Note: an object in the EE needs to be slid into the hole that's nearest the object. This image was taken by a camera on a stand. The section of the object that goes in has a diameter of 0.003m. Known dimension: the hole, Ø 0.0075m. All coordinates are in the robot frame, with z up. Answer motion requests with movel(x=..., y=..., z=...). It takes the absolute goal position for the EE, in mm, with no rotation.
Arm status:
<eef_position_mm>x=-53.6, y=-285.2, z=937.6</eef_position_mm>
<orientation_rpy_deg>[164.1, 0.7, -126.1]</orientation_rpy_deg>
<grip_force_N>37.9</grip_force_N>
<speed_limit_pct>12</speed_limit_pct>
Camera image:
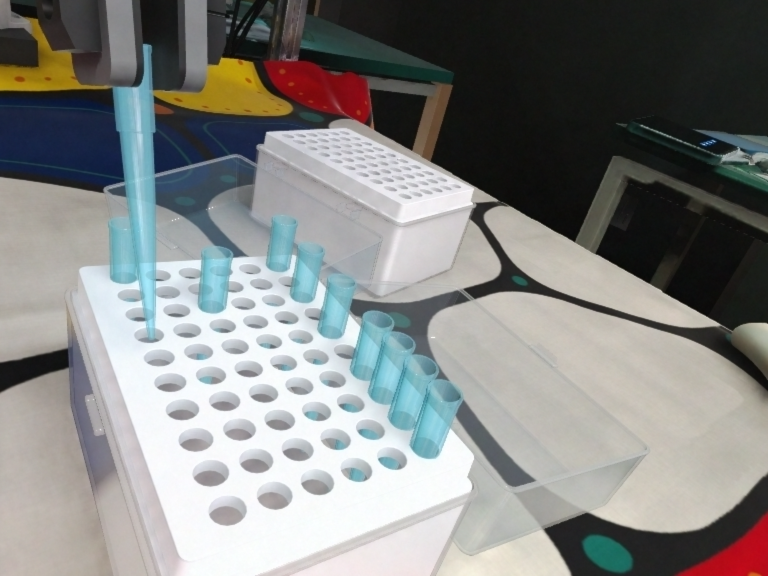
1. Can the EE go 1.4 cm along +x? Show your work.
Now at x=-53.6, y=-285.2, z=937.6
Move by x=14.0, y=0.0, z=0.0
x: -53.6 + 14.0 = -39.6
y: -285.2 + 0.0 = -285.2
z: 937.6 + 0.0 = 937.6
Answer: movel(x=-39.6, y=-285.2, z=937.6)
